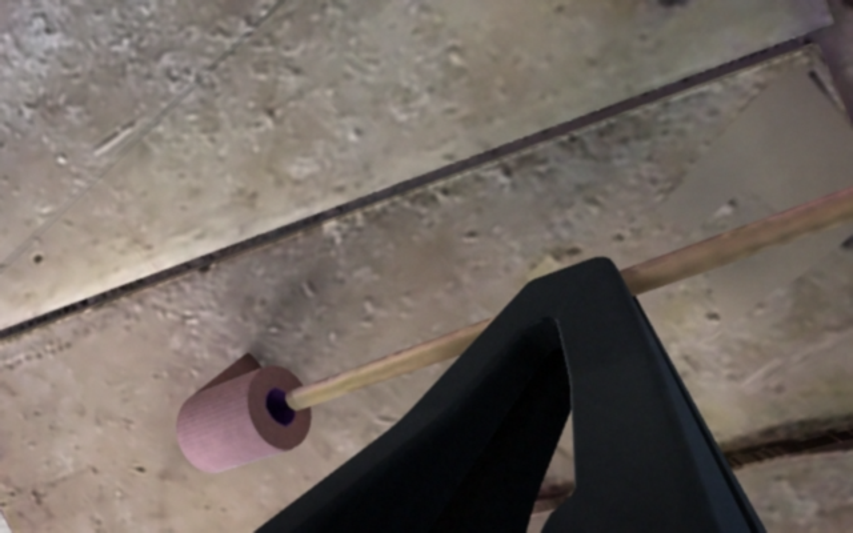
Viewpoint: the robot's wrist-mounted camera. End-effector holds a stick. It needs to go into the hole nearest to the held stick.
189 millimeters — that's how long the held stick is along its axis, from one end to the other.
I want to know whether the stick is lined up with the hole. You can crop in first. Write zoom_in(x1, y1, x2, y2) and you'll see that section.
zoom_in(200, 290, 410, 500)
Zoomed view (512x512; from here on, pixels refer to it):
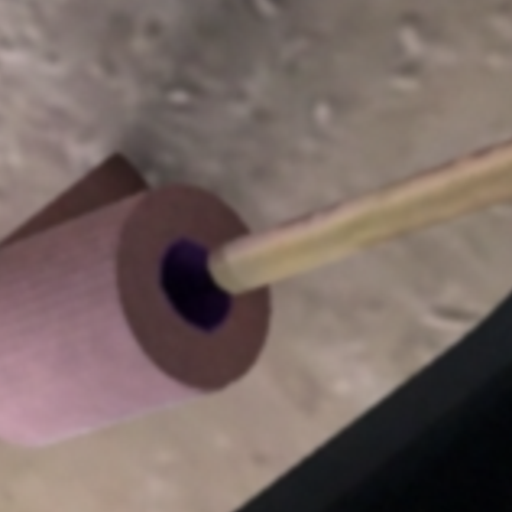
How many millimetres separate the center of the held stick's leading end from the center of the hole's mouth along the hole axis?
1.1 mm
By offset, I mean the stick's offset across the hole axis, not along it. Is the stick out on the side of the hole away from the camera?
Yes
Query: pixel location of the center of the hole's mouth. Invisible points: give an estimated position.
(196, 285)
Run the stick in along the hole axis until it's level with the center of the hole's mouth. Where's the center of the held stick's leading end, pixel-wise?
(217, 273)
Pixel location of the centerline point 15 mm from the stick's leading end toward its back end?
(366, 220)
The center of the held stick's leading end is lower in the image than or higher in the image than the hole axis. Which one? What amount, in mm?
0.3 mm higher
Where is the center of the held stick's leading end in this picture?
(226, 270)
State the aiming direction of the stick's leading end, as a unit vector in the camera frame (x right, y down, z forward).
[-0.78, 0.33, 0.53]
